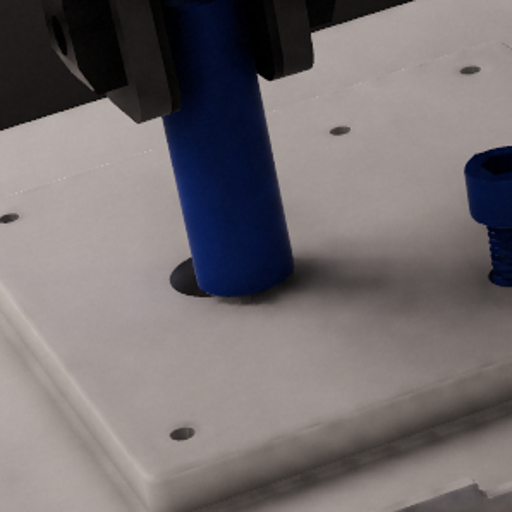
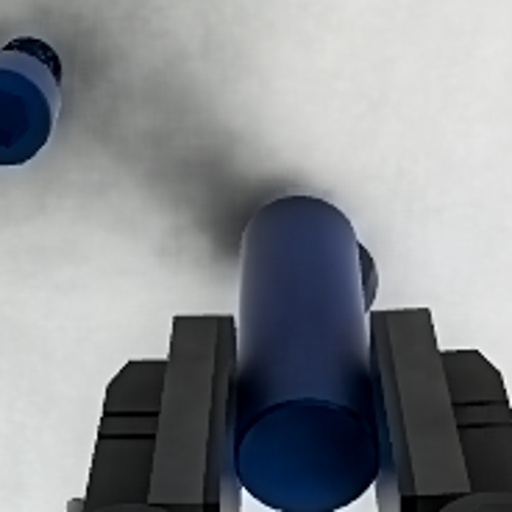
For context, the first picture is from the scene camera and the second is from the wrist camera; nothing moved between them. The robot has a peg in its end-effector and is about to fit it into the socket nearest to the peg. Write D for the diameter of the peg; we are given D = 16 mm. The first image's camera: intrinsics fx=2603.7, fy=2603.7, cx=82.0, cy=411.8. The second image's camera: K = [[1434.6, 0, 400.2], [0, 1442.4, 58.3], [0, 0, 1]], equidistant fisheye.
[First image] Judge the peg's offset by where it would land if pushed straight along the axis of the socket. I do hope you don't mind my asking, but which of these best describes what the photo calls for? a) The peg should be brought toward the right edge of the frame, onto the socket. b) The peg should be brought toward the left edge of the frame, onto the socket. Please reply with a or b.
b
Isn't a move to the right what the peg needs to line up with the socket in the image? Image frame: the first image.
No
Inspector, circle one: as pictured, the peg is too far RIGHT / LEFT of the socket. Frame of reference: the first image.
Right
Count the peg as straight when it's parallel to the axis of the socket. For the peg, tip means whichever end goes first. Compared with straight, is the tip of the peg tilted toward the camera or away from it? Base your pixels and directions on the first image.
The tip is tilted 4° toward the camera.
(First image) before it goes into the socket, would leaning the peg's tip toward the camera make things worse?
yes
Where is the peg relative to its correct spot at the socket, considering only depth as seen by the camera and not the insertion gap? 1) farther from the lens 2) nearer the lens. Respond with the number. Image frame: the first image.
2
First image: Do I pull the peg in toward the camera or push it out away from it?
Push it out away from the camera, 5 mm.
